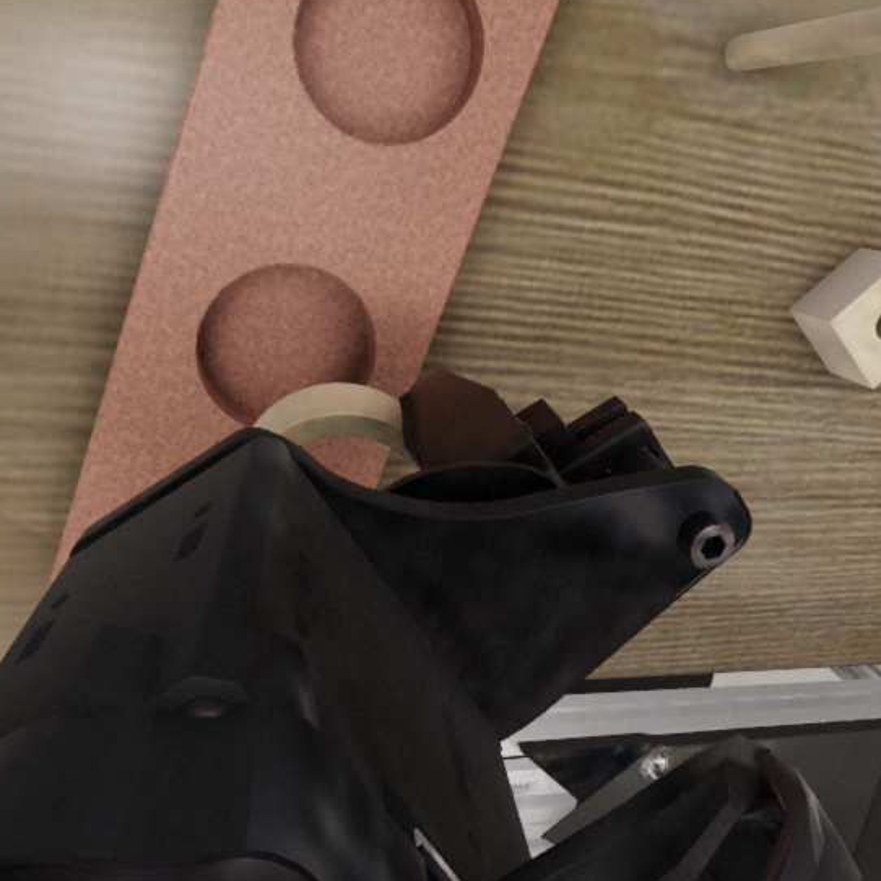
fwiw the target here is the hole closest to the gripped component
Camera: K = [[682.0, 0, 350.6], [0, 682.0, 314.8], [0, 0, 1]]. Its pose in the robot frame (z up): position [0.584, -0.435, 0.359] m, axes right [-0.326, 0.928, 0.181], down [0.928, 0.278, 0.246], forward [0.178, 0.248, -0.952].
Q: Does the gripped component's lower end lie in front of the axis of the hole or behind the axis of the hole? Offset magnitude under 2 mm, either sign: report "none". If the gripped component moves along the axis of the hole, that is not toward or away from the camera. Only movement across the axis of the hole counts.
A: Behind

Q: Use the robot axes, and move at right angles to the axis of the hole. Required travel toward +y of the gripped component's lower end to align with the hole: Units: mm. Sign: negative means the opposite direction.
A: -12

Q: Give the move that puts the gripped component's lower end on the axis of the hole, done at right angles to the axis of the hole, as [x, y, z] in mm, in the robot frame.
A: [-13.0, -11.7, 0.0]

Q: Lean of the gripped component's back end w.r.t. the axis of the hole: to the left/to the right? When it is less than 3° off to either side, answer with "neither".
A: Left

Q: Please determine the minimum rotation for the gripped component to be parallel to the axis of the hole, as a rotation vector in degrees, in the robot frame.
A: [-5, -5, 0]

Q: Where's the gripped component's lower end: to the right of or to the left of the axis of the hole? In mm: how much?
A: Right, 2 mm

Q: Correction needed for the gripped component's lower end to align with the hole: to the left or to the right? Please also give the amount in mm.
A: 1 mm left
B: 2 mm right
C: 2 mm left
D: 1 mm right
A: C

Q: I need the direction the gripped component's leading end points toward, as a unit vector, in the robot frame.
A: [-0.08, 0.09, -0.99]

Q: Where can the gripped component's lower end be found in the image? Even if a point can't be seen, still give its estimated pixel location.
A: [337, 470]

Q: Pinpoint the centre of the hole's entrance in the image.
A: [288, 351]

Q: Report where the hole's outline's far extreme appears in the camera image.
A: [314, 429]

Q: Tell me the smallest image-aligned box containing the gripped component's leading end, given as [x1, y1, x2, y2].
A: [239, 381, 433, 552]

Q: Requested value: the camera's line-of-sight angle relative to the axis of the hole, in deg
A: 18°

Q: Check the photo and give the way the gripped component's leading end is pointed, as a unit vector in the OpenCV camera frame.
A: [-0.07, -0.29, 0.95]

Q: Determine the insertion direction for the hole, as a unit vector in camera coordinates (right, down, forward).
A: [-0.18, -0.25, 0.95]

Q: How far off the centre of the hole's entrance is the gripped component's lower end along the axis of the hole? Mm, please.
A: 33 mm

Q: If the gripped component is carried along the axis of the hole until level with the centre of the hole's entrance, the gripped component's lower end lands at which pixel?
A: [316, 410]
